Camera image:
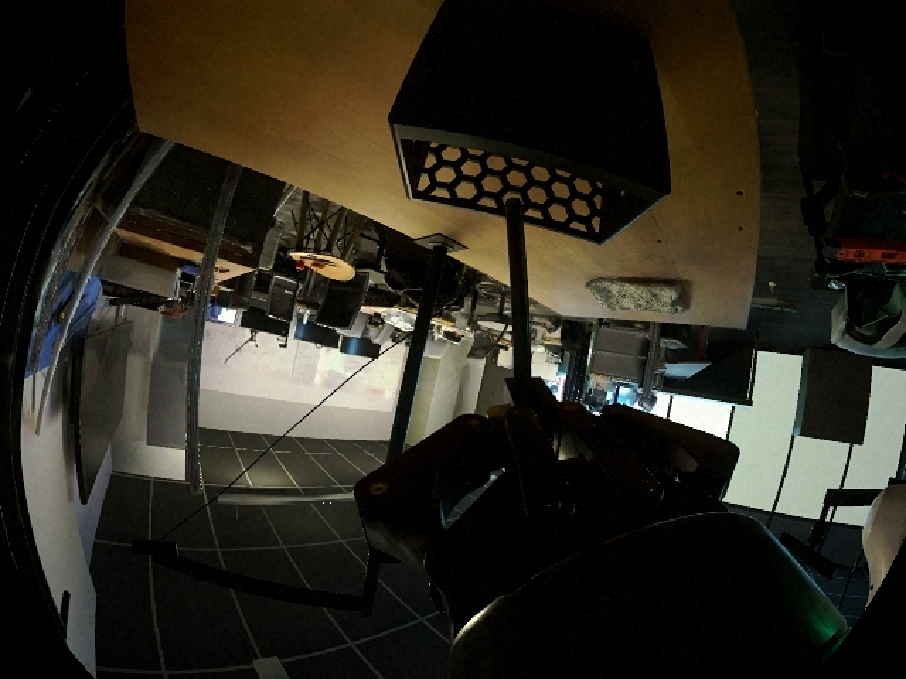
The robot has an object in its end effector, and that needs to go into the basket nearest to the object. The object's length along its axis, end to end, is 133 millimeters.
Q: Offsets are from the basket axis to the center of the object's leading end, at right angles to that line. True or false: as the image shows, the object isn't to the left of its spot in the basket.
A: False
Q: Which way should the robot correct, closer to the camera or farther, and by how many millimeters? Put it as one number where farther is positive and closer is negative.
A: -3.3 mm
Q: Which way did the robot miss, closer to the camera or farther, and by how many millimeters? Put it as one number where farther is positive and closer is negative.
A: +3.3 mm
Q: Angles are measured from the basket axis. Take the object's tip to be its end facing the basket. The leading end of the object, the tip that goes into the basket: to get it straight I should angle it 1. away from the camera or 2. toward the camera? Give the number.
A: 1
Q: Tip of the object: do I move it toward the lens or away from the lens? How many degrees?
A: Away from the lens, 4°
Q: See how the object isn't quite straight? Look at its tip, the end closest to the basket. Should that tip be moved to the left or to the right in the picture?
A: Right
